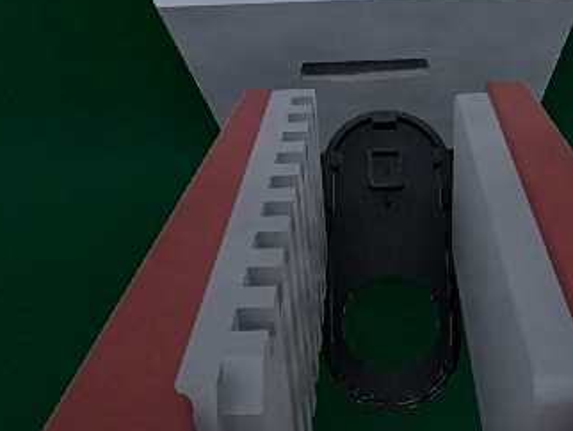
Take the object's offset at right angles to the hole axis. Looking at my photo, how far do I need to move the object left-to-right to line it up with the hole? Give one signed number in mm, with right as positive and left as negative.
-2.1 mm
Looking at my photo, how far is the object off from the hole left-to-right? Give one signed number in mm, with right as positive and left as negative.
+2.1 mm
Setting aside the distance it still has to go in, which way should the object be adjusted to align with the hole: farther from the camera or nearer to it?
Farther
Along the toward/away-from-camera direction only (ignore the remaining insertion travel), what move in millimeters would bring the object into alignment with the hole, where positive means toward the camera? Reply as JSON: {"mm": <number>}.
{"mm": -3.4}
